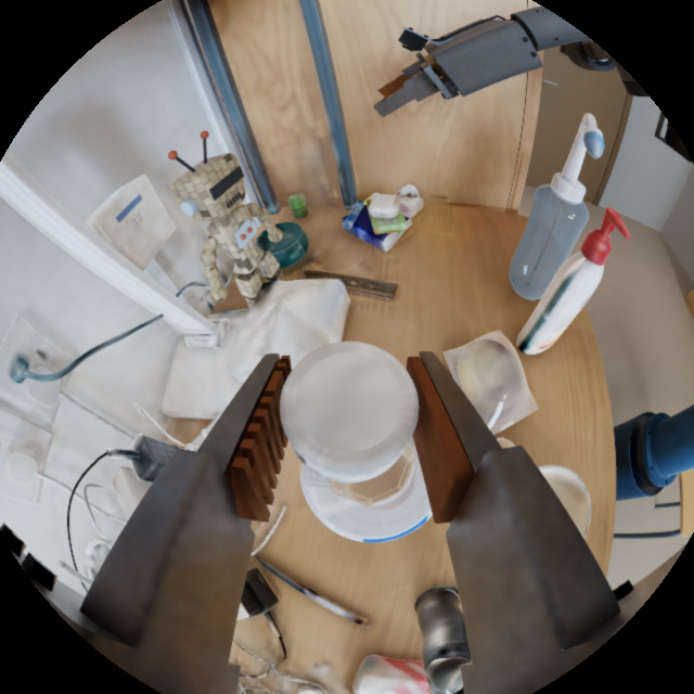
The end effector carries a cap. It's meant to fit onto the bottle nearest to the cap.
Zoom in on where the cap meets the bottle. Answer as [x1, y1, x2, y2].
[210, 300, 480, 570]
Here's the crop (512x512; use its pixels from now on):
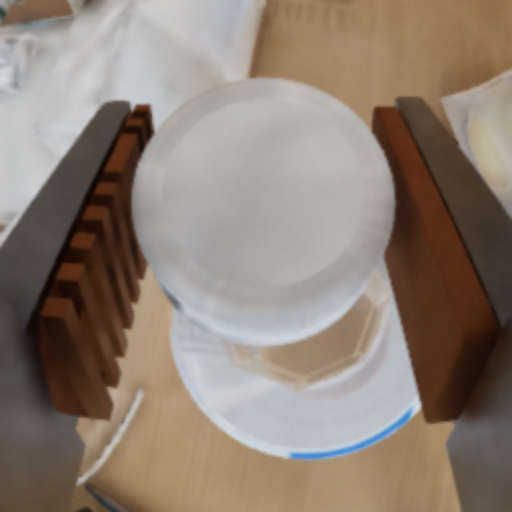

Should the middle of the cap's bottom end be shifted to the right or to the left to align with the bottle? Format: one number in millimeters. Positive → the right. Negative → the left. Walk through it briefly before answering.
Bottom at [262, 231], bottle at [296, 300]
Gap along the axis ≈ 3.8 mm
Pushed straight on, it lands at [266, 237]
Its miss has a component of 28.7 px to the left
Scale that way ≈ 7.37 px/mm
Offset = 28.7 / 7.37 = 3.9 mm
Final answer: 3.9

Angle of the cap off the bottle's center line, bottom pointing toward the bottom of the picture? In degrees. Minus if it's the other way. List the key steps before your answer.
Bottom at [262, 231]
10 mm back along its center line: [263, 208]
If it were straight, that would be at [250, 210]
The difference has a component of 1.8 px toward the top of the picture
At about 8.39 px/mm, that's 1.8 / 8.39 = 0.2 mm
Its rear end leans asin(0.2 / 10) = 1° that way, so its bottom points toward the bottom of the picture
Final answer: 1

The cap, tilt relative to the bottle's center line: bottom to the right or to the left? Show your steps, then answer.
Bottom at [262, 231]
10 mm back along its center line: [263, 208]
If it were straight, that would be at [250, 210]
The difference has a component of 12.4 px to the right
At about 8.73 px/mm, that's 12.4 / 8.73 = 1.4 mm
Its rear end leans asin(1.4 / 10) = 8° that way, so its bottom points to the left
Final answer: left

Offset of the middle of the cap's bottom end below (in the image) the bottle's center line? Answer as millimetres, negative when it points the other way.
-8.9

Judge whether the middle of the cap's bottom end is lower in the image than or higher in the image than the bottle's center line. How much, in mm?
higher, 8.9 mm
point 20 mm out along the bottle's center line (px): [280, 278]
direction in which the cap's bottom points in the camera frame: [0.00, 0.52, 0.86]
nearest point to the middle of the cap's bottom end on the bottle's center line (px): [293, 296]
